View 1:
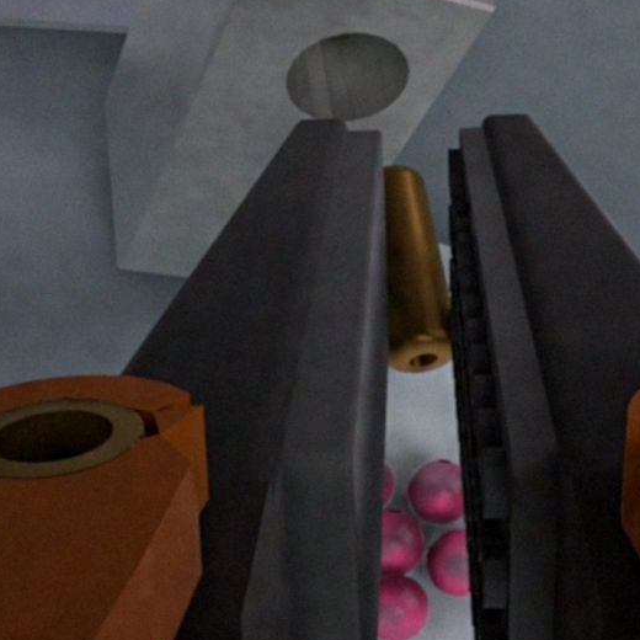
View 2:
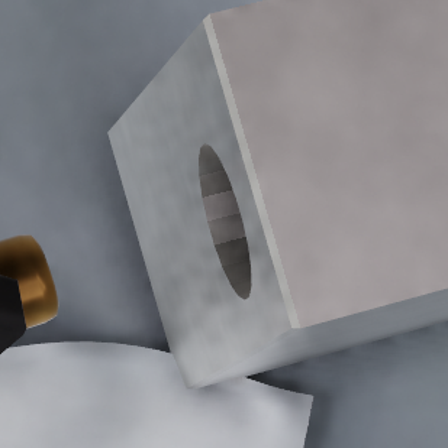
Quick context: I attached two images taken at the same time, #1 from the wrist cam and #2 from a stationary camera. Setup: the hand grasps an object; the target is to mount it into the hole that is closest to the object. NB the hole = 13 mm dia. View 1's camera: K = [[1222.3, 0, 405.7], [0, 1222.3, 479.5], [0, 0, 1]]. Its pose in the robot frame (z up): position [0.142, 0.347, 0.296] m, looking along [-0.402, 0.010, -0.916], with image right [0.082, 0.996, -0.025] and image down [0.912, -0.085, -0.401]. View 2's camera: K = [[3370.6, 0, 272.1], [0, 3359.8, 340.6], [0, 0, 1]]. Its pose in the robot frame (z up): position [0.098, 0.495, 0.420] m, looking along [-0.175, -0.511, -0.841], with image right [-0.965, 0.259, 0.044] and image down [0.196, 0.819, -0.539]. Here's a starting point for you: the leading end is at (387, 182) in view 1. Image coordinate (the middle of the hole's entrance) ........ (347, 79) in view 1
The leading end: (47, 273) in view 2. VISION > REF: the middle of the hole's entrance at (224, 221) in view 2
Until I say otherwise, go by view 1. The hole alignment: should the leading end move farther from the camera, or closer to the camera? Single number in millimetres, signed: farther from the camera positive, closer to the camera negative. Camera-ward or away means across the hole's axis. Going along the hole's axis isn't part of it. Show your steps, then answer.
View 1: leading end at (387, 182), hole at (347, 79)
View 2: leading end at (47, 273), hole at (224, 221)
Let g be the gap along the axis, d the offset away from view 1's camera, and s the offset to the right in view 1
s ≈ 2.0 mm
In view 1 it looks 10.2 mm out along the axis: 0.74 g + 0.67 d - 0.01 s = 10.2
In view 2 it looks 14.6 mm out along the axis: 0.98 g + 0.17 d - 0.13 s = 14.6
Solving: g = 15.5 mm, d = -1.8 mm
So: 1.8

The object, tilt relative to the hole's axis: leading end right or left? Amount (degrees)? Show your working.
Leading end at (387, 182)
10 mm back along its center line: (405, 271)
If it were straight, that would be at (403, 267)
The difference has a component of 1.3 px right
At about 10.51 px/mm, that's 1.3 / 10.51 = 0.1 mm
Its tail end leans asin(0.1 / 10) = 1° that way, so its leading end points left
So: 1° left

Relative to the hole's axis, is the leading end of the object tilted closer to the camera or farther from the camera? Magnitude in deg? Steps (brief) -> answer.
Leading end at (387, 182)
10 mm back along its center line: (405, 271)
If it were straight, that would be at (403, 267)
The difference has a component of 4.4 px farther from the camera
At about 5.83 px/mm, that's 4.4 / 5.83 = 0.8 mm
Its tail end leans asin(0.8 / 10) = 5° that way, so its leading end points closer to the camera
So: 5° closer

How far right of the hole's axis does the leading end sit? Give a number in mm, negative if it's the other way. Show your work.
Leading end at (387, 182), hole at (347, 79)
Gap along the axis ≈ 15.6 mm
Pushed straight in, it lands at (364, 61)
Its miss has a component of 19.7 px right
Scale that way ≈ 9.61 px/mm
Offset = 19.7 / 9.61 = 2.0 mm
So: 2.0
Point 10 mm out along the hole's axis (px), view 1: (361, 155)
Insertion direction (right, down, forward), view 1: [-0.16, -0.90, 0.40]
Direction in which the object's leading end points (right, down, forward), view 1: [-0.18, -0.93, 0.33]
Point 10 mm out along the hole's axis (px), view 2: (107, 253)
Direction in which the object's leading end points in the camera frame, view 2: [0.94, -0.31, 0.16]
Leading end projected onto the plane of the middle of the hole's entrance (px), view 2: (233, 224)
